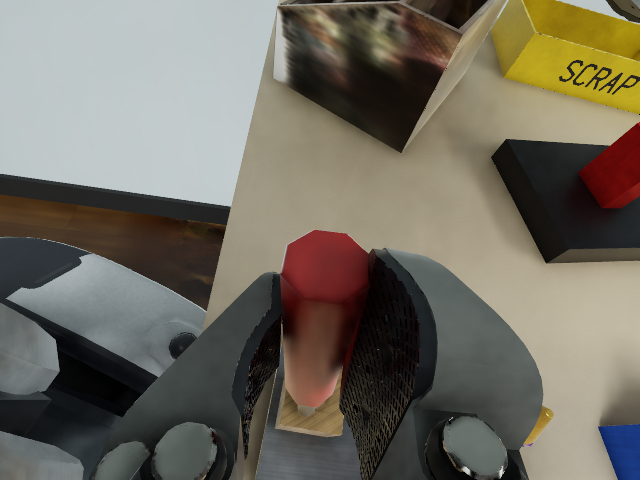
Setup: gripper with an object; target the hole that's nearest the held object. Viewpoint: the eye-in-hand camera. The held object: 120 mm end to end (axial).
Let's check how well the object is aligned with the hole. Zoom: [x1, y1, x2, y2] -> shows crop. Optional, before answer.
[260, 360, 360, 460]
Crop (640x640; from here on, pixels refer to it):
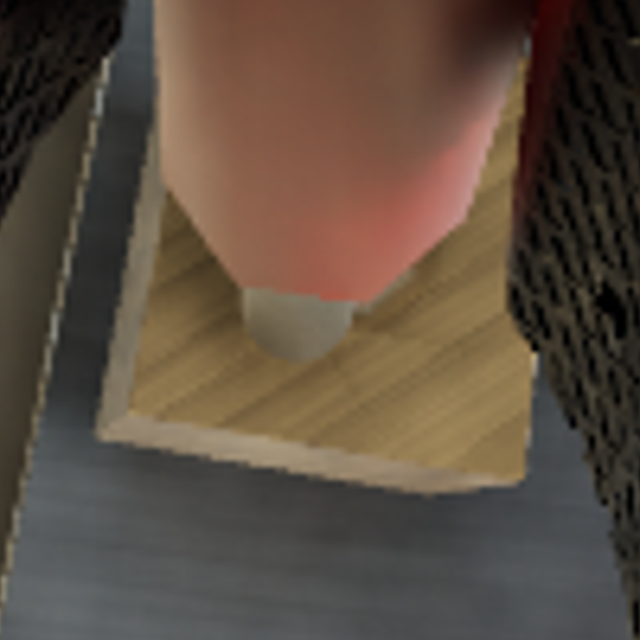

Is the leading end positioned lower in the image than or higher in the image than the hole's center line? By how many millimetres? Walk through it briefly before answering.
Leading end at [297, 300], hole at [356, 228]
Gap along the axis ≈ 1.9 mm
Pushed straight in, it lands at [293, 303]
Its miss has a component of 76.9 px down in the image
Scale that way ≈ 14.45 px/mm
Offset = 76.9 / 14.45 = 5.3 mm
Answer: Lower, 5.3 mm

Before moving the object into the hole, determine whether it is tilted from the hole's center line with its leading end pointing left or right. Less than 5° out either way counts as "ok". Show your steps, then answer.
Leading end at [297, 300]
50 mm back along its center line: [328, 84]
If it were straight, that would be at [431, 207]
The difference has a component of 100.5 px left
At about 17.55 px/mm, that's 100.5 / 17.55 = 5.7 mm
Its rear end leans asin(5.7 / 50) = 7° that way, so its leading end points right
Answer: Right

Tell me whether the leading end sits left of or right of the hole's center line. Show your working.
Leading end at [297, 300], hole at [356, 228]
Gap along the axis ≈ 1.9 mm
Pushed straight in, it lands at [293, 303]
Its miss has a component of 61.8 px left
Scale that way ≈ 12.94 px/mm
Offset = 61.8 / 12.94 = 4.8 mm
Answer: Left

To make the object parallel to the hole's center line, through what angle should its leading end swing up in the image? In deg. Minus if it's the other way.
7

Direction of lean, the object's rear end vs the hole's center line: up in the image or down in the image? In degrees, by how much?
Up, 7°

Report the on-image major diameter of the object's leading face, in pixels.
124 px

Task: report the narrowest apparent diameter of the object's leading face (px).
113 px

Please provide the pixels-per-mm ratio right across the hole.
12.8

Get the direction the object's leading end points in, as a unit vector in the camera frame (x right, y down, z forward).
[-0.07, 0.63, 0.77]

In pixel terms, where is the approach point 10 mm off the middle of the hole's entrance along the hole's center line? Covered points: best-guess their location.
[379, 210]

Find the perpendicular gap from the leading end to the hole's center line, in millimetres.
7.2 mm
